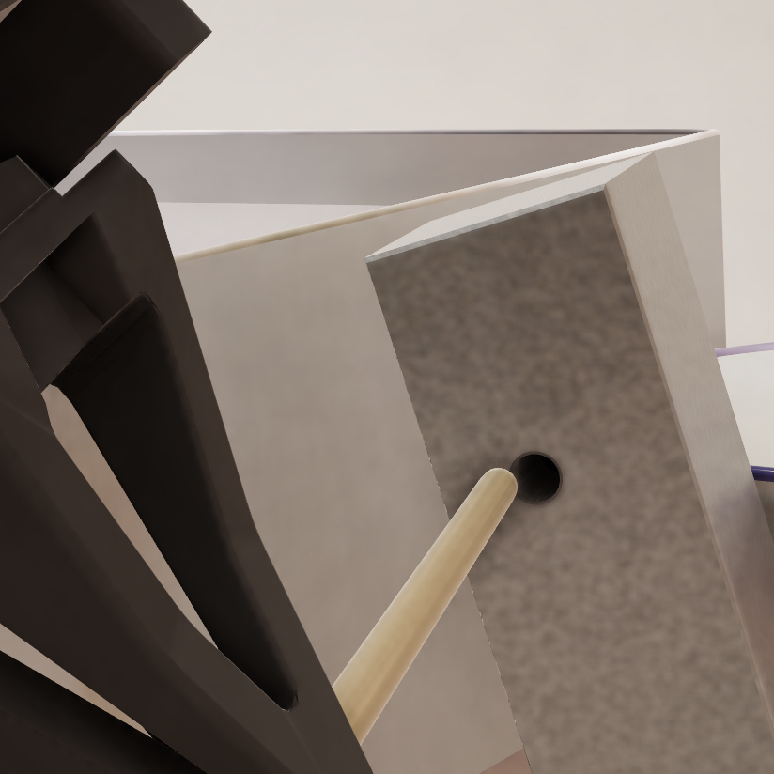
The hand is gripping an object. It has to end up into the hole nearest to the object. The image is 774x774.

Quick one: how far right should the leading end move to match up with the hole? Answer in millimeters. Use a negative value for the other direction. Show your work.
Leading end at x=501, y=482, hole at x=535, y=478
Gap along the axis ≈ 12.1 mm
Pushed straight in, it lands at x=519, y=464
Its miss has a component of 16.1 px left
Scale that way ≈ 6.51 px/mm
Offset = 16.1 / 6.51 = 2.5 mm
So: 2.5
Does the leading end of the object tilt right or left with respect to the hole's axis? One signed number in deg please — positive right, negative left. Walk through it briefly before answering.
Leading end at x=501, y=482
50 mm back along its center line: x=413, y=614
If it were straight, that would be at x=410, y=572
The difference has a component of 3.1 px right
At about 7.44 px/mm, that's 3.1 / 7.44 = 0.4 mm
Its tail end leans asin(0.4 / 50) = 0° that way
So: 0
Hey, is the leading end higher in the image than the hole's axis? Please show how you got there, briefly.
Leading end at x=501, y=482, hole at x=535, y=478
Gap along the axis ≈ 12.1 mm
Pushed straight in, it lands at x=519, y=464
Its miss has a component of 12.7 px up in the image
Scale that way ≈ 6.45 px/mm
Offset = 12.7 / 6.45 = 2.0 mm
So: yes
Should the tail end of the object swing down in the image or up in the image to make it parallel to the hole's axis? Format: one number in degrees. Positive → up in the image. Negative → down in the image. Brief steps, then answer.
Leading end at x=501, y=482
50 mm back along its center line: x=413, y=614
If it were straight, that would be at x=410, y=572
The difference has a component of 42.4 px down in the image
At about 7.36 px/mm, that's 42.4 / 7.36 = 5.8 mm
Its tail end leans asin(5.8 / 50) = 7° that way, so its leading end points up in the image
So: 7
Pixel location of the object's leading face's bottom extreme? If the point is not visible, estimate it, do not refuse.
x=501, y=500
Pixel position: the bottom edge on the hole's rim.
x=534, y=502
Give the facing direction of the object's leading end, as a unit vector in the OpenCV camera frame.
[0.30, -0.38, 0.88]
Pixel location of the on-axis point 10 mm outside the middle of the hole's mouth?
x=520, y=493
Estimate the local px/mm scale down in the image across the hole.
6.4
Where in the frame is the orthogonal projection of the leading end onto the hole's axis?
x=517, y=497
